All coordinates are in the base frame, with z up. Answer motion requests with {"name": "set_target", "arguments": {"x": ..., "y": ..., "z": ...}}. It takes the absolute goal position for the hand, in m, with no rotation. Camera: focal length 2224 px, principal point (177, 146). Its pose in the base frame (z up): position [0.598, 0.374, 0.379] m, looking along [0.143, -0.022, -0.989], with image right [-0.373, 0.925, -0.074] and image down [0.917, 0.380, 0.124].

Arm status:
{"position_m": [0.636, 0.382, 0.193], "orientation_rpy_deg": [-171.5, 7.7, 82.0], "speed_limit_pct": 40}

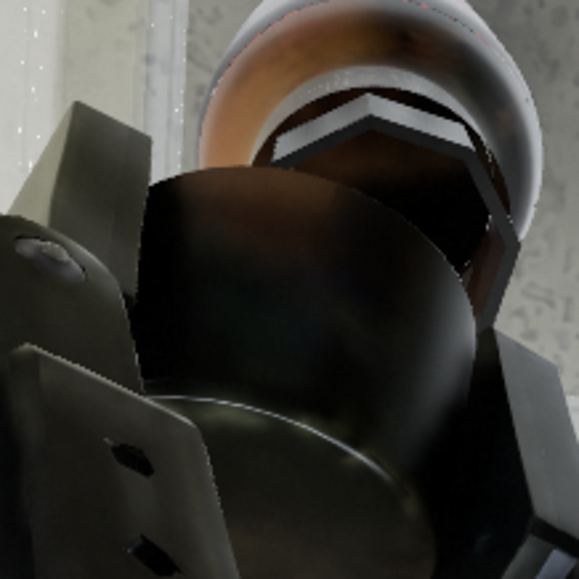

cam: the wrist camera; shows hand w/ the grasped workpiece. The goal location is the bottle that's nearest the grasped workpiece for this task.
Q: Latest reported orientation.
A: [-171.5, 7.7, 82.0]
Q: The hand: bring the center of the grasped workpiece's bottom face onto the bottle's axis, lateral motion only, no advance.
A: {"name": "set_target", "arguments": {"x": 0.634, "y": 0.391, "z": 0.193}}
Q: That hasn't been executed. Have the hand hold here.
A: {"name": "set_target", "arguments": {"x": 0.636, "y": 0.382, "z": 0.193}}
